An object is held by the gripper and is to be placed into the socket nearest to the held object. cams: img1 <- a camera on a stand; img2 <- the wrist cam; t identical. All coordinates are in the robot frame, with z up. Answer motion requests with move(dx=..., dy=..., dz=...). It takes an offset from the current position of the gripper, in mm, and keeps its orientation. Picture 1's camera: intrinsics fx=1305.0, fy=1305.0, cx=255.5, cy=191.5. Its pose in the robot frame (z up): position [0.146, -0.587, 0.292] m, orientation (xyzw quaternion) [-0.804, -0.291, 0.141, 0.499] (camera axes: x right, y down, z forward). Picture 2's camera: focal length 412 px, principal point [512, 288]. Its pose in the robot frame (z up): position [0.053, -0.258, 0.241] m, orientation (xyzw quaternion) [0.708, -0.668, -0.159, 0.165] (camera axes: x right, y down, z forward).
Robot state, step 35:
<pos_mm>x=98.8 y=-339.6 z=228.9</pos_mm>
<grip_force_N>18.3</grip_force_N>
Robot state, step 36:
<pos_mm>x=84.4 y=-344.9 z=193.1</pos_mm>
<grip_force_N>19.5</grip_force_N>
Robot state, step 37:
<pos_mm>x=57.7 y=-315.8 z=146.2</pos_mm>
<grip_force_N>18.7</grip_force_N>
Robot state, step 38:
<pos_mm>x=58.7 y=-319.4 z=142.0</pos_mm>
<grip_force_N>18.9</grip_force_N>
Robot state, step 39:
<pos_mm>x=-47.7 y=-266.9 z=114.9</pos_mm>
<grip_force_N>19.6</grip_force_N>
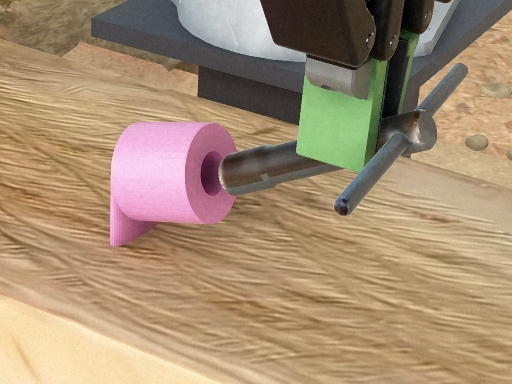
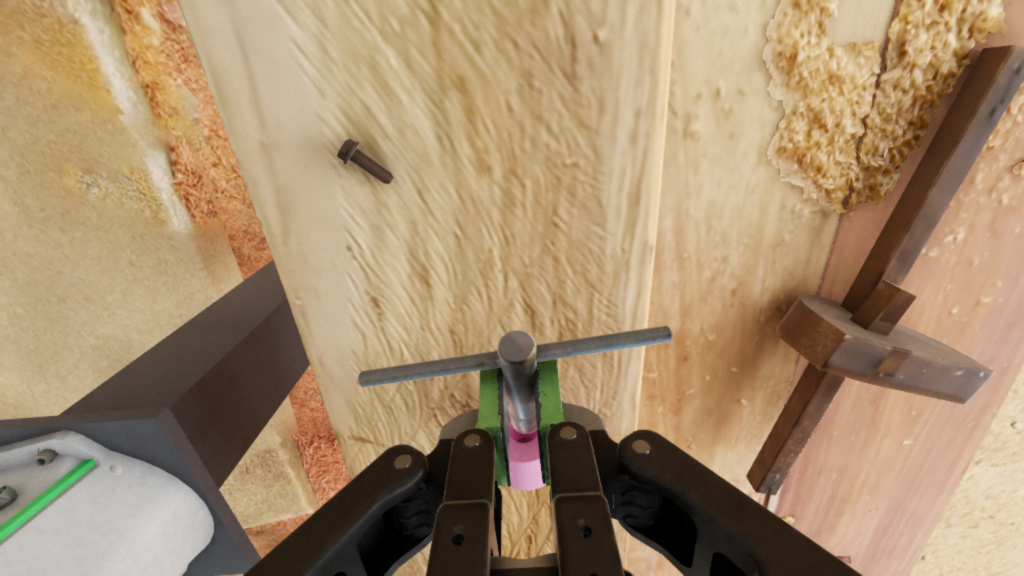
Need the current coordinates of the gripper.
x=-47.7 y=-266.9 z=114.9
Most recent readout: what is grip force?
19.6 N
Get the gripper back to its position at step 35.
move(dx=146.5, dy=-72.7, dz=114.0)
